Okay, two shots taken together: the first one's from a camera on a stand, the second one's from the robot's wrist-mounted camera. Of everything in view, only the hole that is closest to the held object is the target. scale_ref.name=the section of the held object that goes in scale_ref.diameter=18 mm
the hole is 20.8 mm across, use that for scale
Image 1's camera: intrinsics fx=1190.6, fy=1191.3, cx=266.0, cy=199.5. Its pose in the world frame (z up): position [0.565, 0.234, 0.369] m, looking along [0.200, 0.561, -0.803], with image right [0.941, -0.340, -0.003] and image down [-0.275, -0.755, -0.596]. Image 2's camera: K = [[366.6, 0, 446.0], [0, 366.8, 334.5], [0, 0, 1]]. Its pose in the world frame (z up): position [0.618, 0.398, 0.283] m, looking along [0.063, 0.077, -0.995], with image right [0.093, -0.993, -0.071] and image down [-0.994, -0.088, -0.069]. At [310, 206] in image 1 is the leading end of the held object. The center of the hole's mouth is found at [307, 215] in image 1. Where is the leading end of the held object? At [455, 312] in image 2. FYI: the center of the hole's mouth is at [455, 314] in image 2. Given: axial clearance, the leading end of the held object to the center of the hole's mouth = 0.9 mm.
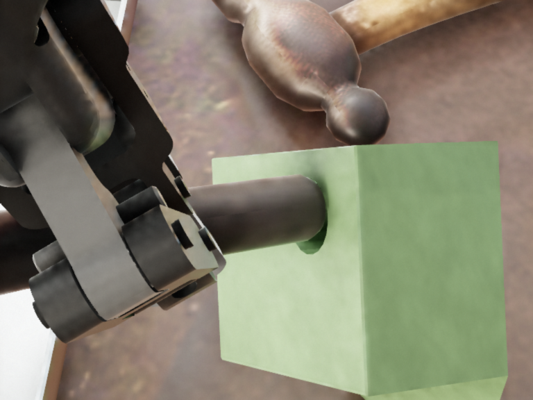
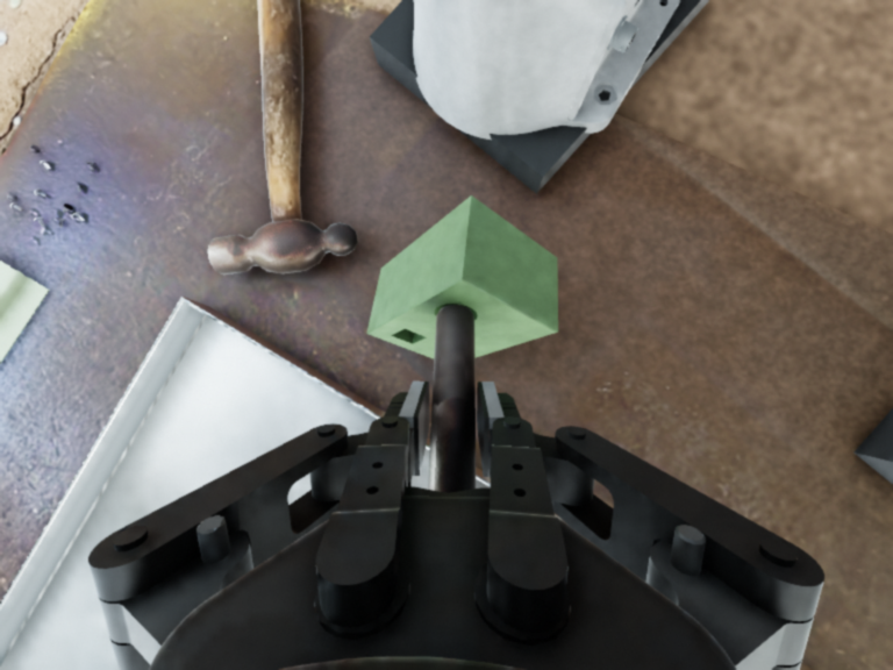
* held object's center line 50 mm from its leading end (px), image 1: [140, 231]
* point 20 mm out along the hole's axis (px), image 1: [241, 220]
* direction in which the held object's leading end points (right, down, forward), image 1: [0.86, -0.12, 0.50]
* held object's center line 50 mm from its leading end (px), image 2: [453, 419]
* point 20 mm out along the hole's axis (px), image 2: [451, 352]
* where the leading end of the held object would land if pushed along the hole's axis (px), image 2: [455, 310]
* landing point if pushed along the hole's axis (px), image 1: [313, 206]

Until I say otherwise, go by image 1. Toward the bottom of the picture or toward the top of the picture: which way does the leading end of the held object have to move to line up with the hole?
down

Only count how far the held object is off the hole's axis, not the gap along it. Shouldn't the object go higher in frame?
No

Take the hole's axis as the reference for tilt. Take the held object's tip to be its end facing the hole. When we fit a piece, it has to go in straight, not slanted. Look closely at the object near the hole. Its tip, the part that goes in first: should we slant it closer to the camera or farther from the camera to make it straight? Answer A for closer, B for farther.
A

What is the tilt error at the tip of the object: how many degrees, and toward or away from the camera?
2° away from the camera

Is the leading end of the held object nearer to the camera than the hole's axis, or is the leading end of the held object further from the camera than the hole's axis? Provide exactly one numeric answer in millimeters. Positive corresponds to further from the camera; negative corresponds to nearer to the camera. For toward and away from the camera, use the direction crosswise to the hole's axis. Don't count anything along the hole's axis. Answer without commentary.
-3.3

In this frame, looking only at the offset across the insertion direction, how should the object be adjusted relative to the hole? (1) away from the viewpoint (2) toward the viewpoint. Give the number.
1

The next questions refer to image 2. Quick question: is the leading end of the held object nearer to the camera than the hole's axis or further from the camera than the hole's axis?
nearer
